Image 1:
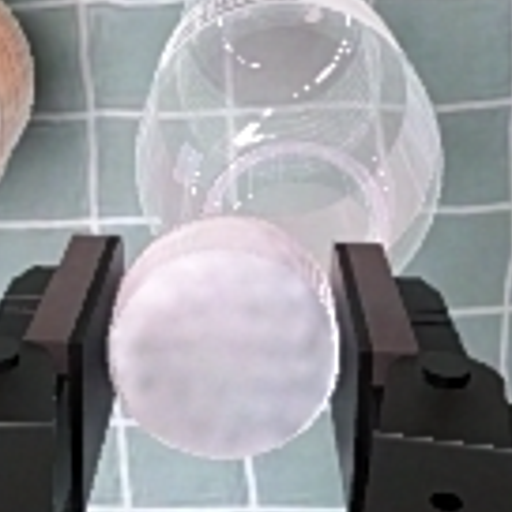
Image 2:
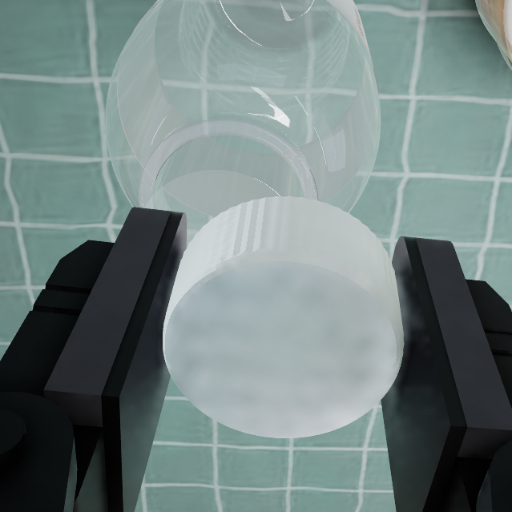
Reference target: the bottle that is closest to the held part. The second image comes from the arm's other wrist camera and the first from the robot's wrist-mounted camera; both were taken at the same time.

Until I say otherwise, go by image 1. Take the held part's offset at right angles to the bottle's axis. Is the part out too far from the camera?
Yes
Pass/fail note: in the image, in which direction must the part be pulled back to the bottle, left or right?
Right
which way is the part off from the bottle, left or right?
left
